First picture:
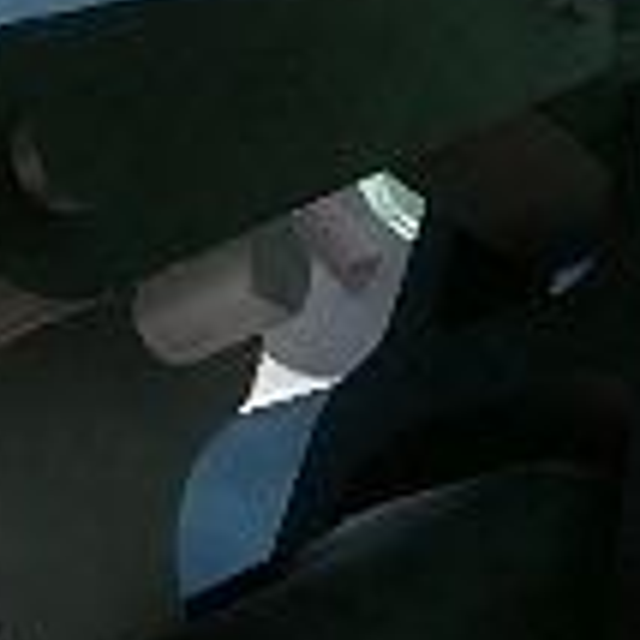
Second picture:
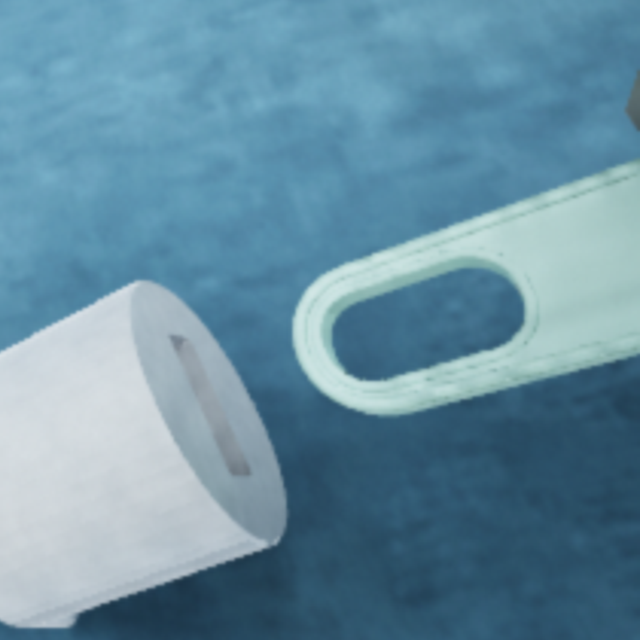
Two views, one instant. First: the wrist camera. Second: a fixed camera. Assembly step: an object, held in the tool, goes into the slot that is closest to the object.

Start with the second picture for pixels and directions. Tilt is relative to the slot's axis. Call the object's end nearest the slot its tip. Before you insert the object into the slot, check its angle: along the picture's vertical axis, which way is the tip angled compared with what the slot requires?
Up
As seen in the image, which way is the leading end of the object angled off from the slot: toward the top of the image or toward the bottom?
top
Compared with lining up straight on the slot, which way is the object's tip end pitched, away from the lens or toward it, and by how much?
Toward the lens, 3°
